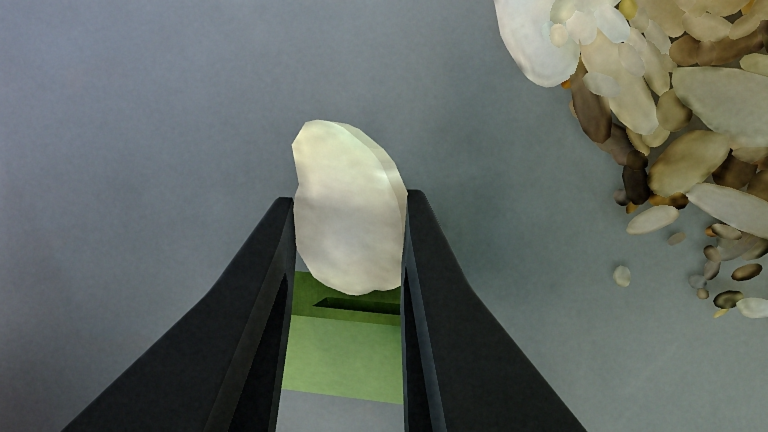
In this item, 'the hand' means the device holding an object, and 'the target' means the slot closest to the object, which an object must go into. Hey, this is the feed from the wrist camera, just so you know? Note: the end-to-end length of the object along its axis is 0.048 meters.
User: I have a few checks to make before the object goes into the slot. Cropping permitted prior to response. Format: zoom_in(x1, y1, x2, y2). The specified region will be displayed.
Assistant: zoom_in(260, 80, 550, 370)
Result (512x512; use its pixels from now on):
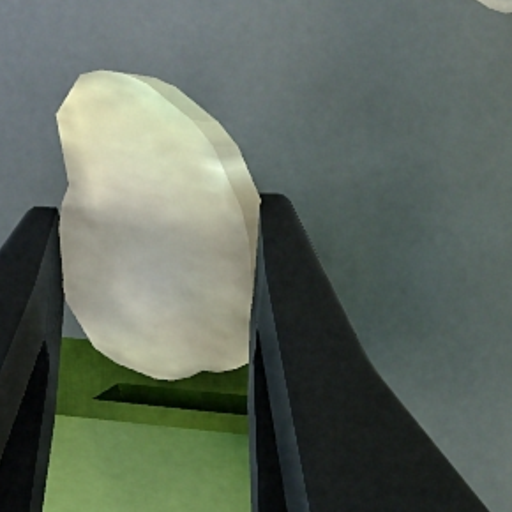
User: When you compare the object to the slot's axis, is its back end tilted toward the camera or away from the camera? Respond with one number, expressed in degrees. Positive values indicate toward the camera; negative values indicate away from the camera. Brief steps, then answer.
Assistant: If it were straight, the object would be seen about 40° from end-on
It's seen about 39° from end-on
Its back end leans 40 - 39 = 1° toward the camera, so its leading end points away from the camera
=> 1
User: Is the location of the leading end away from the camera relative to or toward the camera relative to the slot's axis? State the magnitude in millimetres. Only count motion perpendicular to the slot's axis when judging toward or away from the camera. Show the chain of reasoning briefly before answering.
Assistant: Leading end at (177, 376), slot at (193, 400)
Gap along the axis ≈ 1.7 mm
Pushed straight in, it lands at (178, 384)
Its miss has a component of 17.6 px away from the camera
Scale that way ≈ 6.01 px/mm
Offset = 17.6 / 6.01 = 2.9 mm
=> away, 2.9 mm
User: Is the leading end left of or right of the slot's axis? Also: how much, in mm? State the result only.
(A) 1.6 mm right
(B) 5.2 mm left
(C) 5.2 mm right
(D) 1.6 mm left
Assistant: D
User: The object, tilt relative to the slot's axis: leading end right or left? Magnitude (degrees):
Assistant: 0°
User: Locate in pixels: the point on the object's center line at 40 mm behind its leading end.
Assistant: (139, 132)
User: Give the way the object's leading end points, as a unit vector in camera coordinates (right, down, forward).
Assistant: [0.07, 0.72, 0.69]
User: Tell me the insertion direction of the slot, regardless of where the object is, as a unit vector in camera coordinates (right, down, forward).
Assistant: [0.08, 0.73, 0.68]
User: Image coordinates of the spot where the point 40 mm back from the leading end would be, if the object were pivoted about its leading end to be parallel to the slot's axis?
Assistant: (138, 128)
